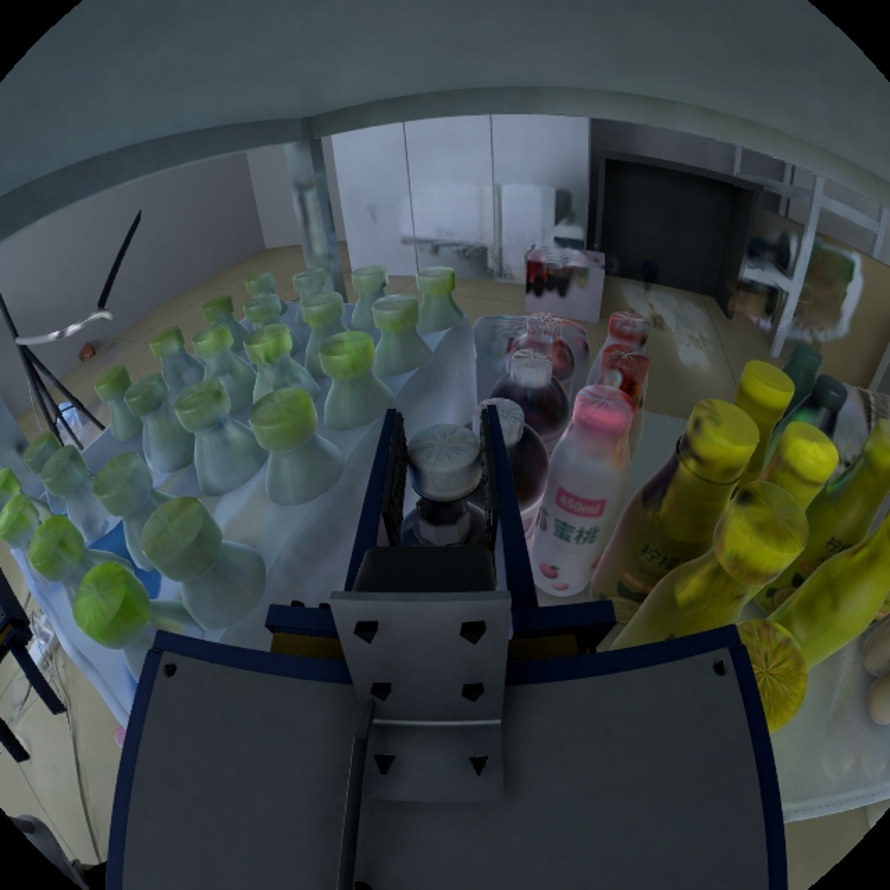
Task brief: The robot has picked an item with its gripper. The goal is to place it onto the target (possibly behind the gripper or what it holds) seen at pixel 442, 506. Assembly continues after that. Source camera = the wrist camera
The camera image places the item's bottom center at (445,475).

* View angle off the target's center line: 39 degrees
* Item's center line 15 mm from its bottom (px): (443,451)

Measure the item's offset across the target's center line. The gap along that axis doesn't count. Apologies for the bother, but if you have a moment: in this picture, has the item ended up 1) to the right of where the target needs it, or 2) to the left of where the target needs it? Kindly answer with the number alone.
1
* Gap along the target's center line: 22 mm
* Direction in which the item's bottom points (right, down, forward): [0.07, 0.74, 0.67]
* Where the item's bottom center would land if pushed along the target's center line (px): (448,506)
